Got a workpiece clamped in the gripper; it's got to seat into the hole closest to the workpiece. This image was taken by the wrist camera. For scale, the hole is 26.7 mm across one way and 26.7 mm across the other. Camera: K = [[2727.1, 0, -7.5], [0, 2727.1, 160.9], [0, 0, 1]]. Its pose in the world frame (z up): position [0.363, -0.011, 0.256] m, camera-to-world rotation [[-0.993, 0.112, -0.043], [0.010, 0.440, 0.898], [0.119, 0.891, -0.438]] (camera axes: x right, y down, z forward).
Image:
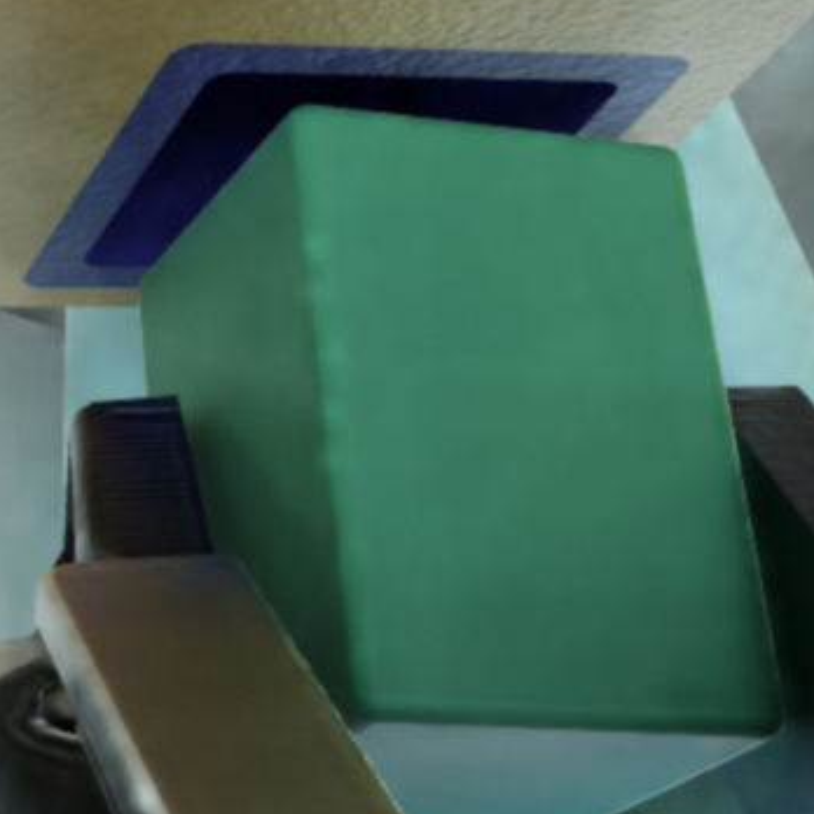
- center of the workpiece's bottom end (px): (398, 213)
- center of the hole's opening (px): (340, 178)
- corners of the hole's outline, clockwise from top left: (212, 71), (626, 81), (446, 268), (77, 266)
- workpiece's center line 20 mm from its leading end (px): (438, 517)
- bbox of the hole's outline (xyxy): [77, 71, 626, 268]
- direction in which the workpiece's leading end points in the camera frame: [-0.05, -0.89, 0.45]
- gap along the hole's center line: 3.1 mm
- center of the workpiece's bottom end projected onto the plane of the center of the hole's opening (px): (389, 169)
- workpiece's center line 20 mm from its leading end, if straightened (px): (460, 517)
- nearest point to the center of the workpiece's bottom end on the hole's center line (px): (348, 222)

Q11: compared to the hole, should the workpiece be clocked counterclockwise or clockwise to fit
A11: counterclockwise

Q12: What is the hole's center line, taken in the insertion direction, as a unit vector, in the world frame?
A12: [0.00, 0.00, -1.00]

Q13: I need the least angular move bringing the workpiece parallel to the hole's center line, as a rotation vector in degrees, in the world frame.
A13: [-1, -4, 0]

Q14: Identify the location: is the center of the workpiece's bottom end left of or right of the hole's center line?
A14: right

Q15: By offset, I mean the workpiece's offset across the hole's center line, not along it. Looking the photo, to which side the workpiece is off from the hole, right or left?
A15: Right

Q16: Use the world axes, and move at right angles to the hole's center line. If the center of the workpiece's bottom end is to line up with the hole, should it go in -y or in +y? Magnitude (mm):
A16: +y, 0.4 mm

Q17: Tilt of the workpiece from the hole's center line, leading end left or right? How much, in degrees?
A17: right, 4 degrees

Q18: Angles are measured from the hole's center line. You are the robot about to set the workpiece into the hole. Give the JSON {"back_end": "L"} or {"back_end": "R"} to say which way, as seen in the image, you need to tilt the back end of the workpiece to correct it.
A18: {"back_end": "R"}

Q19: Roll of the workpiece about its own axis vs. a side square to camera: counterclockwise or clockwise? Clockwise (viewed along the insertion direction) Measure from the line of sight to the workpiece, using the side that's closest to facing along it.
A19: clockwise

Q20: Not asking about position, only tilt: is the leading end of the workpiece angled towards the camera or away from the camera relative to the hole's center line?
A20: away

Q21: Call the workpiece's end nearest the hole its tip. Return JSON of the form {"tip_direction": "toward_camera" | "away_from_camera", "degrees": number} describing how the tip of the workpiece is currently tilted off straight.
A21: {"tip_direction": "away_from_camera", "degrees": 2}
